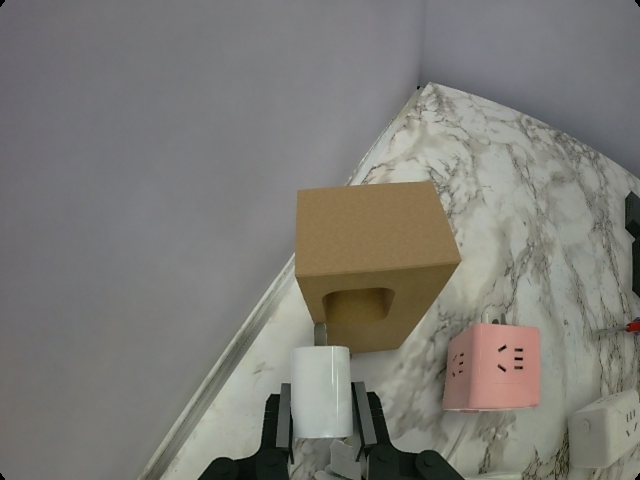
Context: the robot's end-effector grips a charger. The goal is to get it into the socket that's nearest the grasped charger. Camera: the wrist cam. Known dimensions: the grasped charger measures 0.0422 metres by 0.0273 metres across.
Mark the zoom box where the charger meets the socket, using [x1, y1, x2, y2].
[190, 230, 420, 460]
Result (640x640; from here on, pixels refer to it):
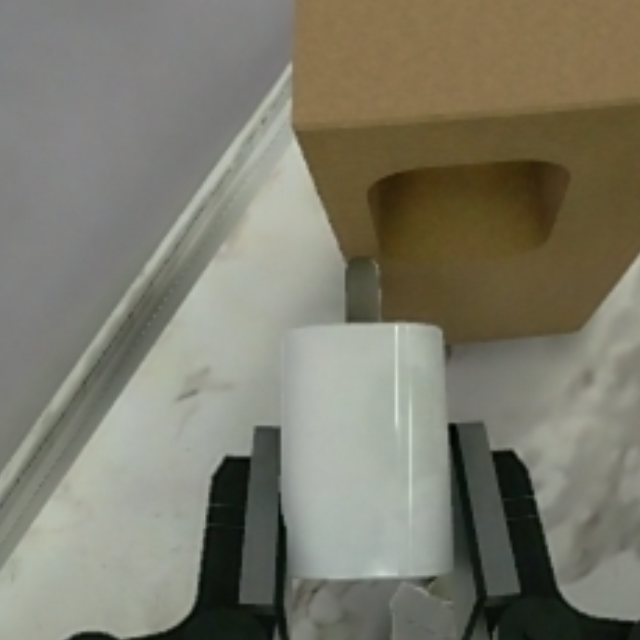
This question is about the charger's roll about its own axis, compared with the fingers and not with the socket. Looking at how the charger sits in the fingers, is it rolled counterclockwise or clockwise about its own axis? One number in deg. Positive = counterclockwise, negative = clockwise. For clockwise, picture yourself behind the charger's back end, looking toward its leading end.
5
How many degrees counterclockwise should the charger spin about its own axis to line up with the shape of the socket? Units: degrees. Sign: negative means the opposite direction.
3
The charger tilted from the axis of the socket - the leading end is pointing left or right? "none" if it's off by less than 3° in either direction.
none
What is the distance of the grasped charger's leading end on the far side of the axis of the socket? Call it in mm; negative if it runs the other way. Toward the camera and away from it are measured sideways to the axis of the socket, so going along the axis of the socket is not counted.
22.1
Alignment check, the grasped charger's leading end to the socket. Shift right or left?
Right
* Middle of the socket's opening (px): (467, 220)
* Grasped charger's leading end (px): (363, 267)
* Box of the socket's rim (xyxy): [366, 159, 571, 263]
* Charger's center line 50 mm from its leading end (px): (369, 526)
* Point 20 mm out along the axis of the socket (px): (476, 337)
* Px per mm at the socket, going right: 6.0
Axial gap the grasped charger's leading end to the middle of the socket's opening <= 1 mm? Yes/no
Yes
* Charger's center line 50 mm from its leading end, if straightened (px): (371, 526)
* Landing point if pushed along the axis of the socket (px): (363, 265)
